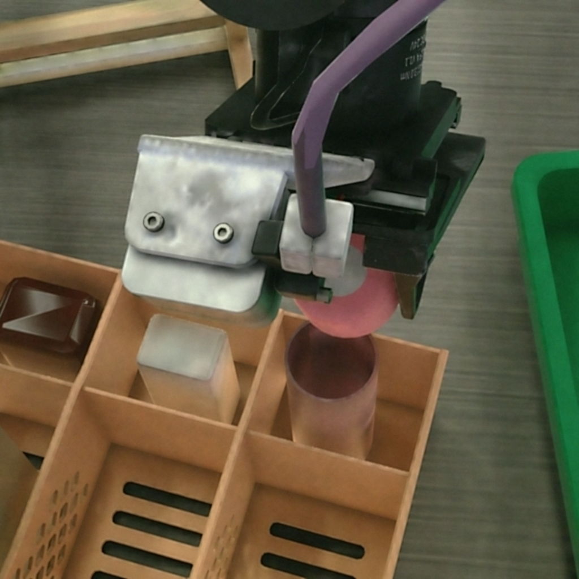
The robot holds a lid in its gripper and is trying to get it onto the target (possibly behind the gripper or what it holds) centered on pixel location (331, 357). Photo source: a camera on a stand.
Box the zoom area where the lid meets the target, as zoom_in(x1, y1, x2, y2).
zoom_in(180, 130, 510, 460)
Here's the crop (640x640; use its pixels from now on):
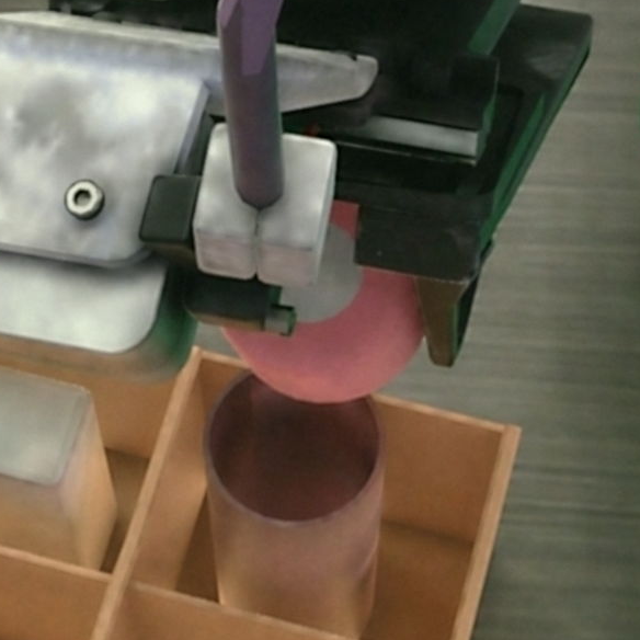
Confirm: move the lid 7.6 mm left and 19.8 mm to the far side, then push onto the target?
Not yet. That move goes the wrong way. Tilt the lid's tail end 9 degrees right and 10 degrees to the far side, pivoting on its bottom. Move the lid 7.6 mm left and 19.8 mm to the near side. Then push it straight on.
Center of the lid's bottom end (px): x=328, y=302
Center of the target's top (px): x=294, y=441
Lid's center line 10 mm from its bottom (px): x=321, y=290
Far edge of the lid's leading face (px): x=326, y=204
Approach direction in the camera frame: [0.04, 0.42, 0.91]
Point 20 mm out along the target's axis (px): x=293, y=406
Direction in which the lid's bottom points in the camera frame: [0.20, 0.26, 0.95]
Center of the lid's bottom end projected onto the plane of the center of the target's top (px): x=327, y=360
